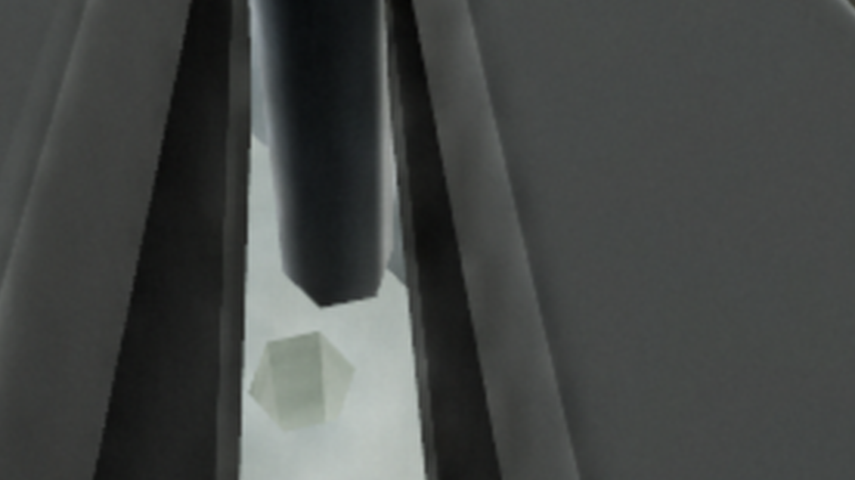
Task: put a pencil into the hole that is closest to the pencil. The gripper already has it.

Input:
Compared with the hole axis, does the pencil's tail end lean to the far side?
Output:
Yes
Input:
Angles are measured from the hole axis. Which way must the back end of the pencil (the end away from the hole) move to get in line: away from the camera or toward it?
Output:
Toward it
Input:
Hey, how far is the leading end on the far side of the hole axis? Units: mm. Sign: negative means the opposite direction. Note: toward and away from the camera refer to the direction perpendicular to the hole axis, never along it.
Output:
0.4
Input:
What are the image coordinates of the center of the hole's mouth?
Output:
[301, 380]
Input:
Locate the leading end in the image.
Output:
[338, 262]
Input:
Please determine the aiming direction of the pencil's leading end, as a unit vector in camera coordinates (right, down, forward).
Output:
[0.01, 0.66, 0.75]
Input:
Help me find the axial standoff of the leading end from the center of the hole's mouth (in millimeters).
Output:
20.9
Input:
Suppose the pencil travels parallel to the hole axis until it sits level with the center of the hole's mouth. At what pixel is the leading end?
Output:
[341, 372]
